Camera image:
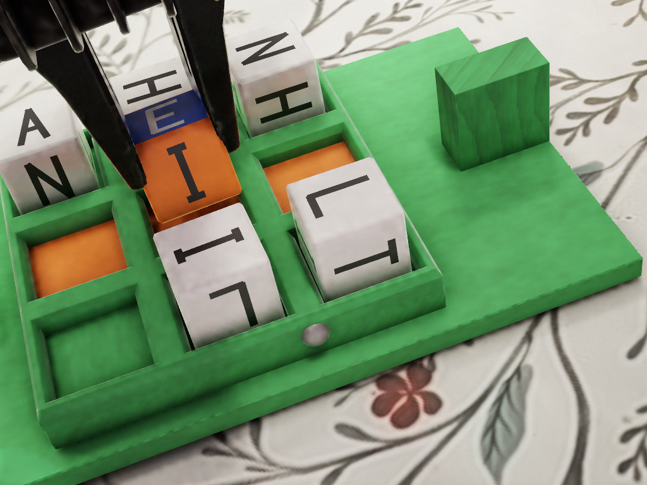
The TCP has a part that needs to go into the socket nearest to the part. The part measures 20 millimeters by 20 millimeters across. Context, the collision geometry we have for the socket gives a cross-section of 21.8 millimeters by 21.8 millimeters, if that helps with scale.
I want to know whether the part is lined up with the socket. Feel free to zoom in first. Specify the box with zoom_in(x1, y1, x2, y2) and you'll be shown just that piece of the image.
zoom_in(90, 90, 300, 300)
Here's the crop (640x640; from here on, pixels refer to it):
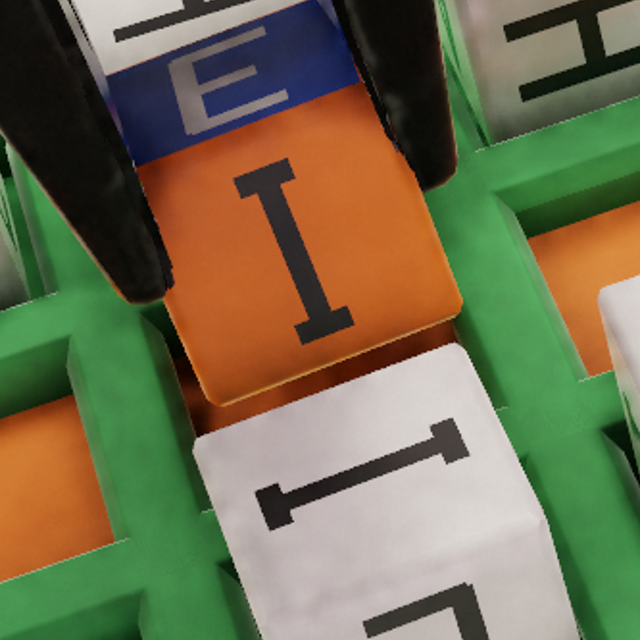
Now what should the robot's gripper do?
Swing the part's upper end 3° right and 14° toward the camera, pivoting on its bottom. Move the part 1.5 mm left. Then push it straight in.
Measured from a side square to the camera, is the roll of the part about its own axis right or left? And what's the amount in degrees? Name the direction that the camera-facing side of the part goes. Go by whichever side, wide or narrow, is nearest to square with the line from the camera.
2° left
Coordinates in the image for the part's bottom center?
(322, 308)
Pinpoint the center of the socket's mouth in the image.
(317, 356)
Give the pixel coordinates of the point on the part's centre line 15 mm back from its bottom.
(253, 138)
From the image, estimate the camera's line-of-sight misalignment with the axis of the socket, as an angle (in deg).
48
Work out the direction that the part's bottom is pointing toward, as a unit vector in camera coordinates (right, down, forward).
[0.28, 0.80, 0.53]
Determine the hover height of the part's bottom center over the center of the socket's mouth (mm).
4.3
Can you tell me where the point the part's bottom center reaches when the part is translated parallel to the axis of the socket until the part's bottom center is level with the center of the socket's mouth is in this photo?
(336, 348)
